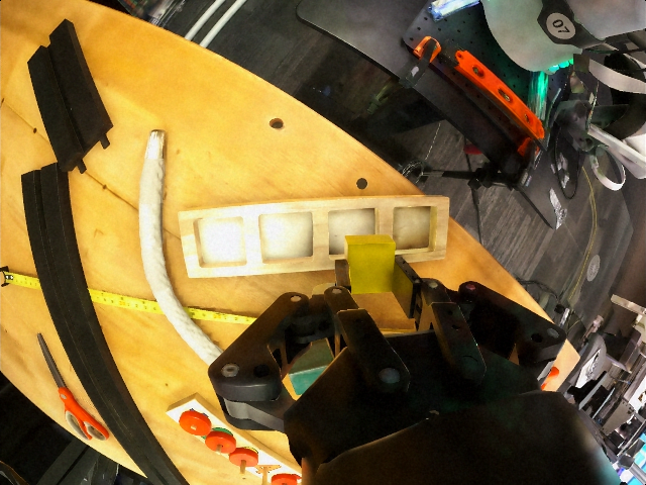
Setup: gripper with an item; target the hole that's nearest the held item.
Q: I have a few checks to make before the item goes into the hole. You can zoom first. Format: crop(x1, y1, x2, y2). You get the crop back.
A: crop(290, 190, 430, 330)
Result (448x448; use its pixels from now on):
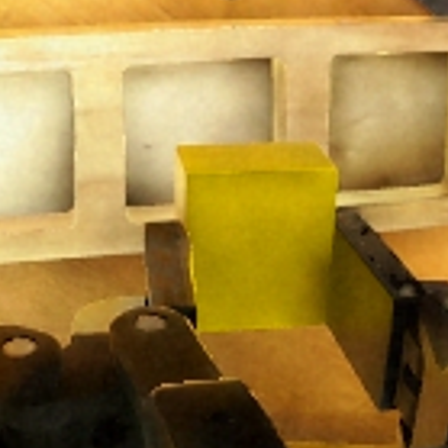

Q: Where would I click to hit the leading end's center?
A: (244, 219)

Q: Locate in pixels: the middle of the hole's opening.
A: (205, 140)

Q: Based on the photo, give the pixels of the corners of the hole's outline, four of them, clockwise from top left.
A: (120, 64), (285, 56), (284, 211), (126, 224)

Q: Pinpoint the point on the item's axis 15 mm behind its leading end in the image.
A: (259, 250)

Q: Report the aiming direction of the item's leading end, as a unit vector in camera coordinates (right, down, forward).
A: [-0.04, -0.32, 0.95]

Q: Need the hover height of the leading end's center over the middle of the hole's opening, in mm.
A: 36.1 mm

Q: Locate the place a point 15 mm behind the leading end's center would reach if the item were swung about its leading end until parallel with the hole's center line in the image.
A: (265, 244)

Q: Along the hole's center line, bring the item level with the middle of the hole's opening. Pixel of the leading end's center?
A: (204, 174)

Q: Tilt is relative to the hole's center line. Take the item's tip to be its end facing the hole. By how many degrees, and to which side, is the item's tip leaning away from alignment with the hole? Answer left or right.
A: 4 degrees, right

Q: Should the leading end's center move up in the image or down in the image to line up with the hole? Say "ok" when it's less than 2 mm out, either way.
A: Up

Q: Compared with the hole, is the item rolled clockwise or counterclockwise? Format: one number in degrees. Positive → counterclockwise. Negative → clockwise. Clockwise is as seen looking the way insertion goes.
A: -1
